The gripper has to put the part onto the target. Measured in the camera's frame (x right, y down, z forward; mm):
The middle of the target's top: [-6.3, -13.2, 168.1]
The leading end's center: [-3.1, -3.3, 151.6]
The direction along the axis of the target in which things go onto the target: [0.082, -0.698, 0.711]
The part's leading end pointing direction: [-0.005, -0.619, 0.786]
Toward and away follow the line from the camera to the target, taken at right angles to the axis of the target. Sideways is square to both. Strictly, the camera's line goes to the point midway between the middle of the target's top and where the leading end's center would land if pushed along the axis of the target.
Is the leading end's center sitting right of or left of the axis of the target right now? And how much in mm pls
Right, 4.1 mm
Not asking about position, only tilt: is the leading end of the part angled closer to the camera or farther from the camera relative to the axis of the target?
Farther
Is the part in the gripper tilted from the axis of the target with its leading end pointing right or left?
Left
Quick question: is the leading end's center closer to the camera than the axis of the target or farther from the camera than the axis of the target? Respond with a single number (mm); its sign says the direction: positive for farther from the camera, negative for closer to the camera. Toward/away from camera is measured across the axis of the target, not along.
-5.1
